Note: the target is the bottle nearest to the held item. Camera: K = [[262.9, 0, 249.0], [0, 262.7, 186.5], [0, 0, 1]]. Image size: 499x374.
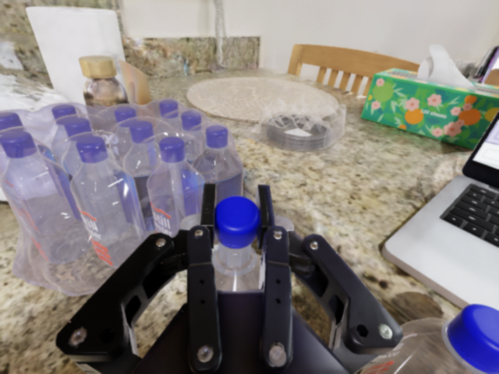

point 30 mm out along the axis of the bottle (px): (236, 204)
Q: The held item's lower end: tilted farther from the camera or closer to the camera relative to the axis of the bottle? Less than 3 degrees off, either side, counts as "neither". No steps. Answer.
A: farther
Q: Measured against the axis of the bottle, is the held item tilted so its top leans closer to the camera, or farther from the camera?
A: closer
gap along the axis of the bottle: 8.2 mm
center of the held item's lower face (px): (236, 229)
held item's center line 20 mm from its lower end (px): (236, 212)
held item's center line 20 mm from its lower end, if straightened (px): (236, 206)
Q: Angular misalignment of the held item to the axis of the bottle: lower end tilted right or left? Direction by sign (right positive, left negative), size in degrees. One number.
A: 0
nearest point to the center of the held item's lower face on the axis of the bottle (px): (235, 229)
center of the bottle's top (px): (235, 238)
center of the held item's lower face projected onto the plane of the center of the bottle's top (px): (235, 238)
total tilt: 14 degrees
